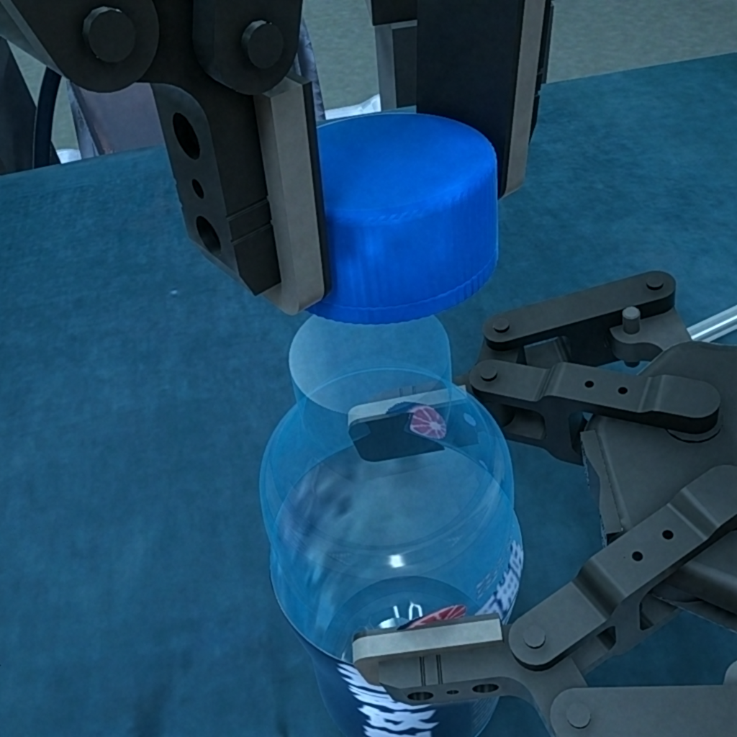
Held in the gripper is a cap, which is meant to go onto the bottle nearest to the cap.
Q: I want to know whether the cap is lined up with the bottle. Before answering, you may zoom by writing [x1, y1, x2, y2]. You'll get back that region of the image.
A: [170, 110, 560, 500]
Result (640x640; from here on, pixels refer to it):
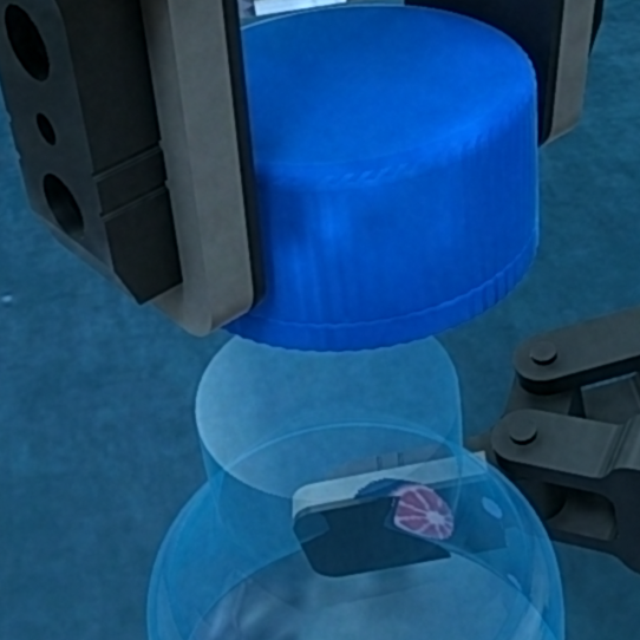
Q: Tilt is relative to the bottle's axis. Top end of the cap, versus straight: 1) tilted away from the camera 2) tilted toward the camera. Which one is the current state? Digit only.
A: 1
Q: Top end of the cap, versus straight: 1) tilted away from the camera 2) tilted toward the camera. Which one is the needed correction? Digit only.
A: 2
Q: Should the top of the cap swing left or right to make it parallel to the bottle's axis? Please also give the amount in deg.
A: Right, 1.0°
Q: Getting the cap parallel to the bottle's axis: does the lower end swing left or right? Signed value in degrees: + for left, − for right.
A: +1.0
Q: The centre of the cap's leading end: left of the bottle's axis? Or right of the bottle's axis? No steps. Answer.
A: Right
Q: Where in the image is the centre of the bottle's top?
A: [326, 394]
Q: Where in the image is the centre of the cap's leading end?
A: [354, 245]
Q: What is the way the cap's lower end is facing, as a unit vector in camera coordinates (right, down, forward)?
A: [0.11, 0.77, 0.63]
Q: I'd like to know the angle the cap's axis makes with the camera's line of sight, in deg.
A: 58.3°
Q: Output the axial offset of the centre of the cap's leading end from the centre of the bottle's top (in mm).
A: 24.4 mm
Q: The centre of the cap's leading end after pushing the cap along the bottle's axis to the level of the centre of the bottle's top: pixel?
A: [366, 389]
